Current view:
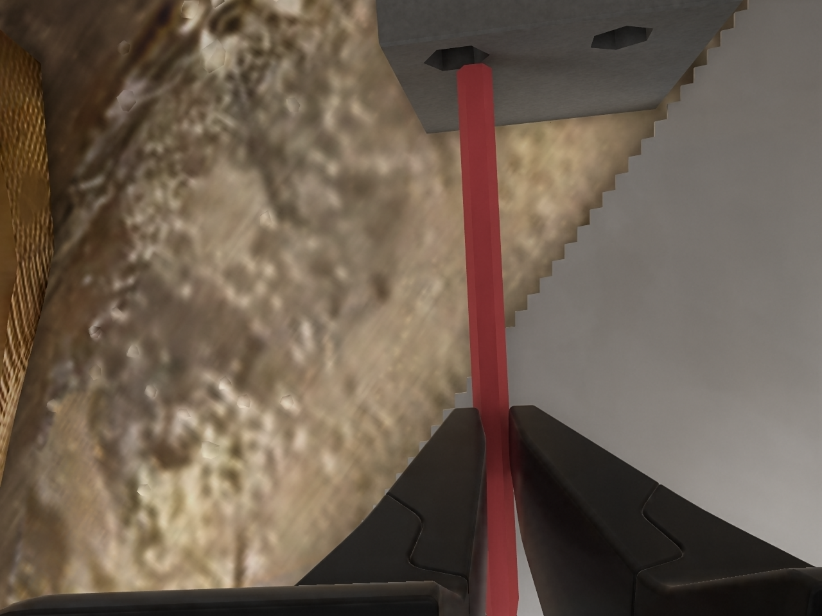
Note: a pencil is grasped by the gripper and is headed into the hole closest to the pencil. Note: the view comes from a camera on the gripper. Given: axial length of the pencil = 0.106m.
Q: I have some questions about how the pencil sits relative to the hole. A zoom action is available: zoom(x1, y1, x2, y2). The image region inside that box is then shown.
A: zoom(340, 0, 620, 280)
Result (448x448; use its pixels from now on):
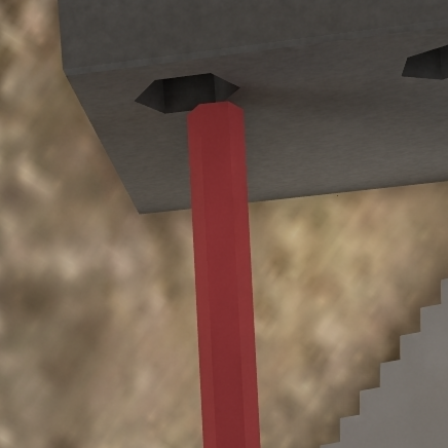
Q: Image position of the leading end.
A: [215, 112]
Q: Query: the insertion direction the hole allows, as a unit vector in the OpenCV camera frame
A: [-0.07, -1.00, -0.02]
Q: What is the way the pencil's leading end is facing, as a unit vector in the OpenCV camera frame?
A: [-0.05, -1.00, 0.04]
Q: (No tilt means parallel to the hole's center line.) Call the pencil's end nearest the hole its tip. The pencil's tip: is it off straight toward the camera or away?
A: Away, by 3.4°.
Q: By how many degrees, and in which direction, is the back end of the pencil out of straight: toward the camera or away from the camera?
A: 3.4°, toward the camera
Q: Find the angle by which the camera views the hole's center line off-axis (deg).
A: 70.8°
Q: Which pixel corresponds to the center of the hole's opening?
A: [186, 94]
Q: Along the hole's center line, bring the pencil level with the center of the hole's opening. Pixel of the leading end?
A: [213, 91]
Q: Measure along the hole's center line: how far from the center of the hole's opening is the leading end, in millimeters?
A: 2.2 mm
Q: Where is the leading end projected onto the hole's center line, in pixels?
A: [188, 114]
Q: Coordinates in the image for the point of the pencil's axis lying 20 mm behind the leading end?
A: [224, 297]
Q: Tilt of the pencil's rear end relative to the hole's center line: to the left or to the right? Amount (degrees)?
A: left, 1.2°
